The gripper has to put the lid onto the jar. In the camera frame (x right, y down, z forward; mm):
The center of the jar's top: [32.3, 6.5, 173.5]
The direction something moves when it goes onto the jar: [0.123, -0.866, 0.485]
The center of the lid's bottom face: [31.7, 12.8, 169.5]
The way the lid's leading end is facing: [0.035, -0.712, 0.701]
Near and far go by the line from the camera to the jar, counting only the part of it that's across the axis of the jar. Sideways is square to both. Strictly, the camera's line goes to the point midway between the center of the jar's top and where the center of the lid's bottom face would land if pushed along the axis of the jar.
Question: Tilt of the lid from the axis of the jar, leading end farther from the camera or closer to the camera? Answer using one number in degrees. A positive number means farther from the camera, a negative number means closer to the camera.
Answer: 14
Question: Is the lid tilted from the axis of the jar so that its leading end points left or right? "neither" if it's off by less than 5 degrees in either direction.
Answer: Left
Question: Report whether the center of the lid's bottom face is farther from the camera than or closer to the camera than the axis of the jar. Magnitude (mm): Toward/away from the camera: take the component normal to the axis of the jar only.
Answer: 0 mm
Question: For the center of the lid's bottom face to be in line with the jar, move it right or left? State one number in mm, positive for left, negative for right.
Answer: 0
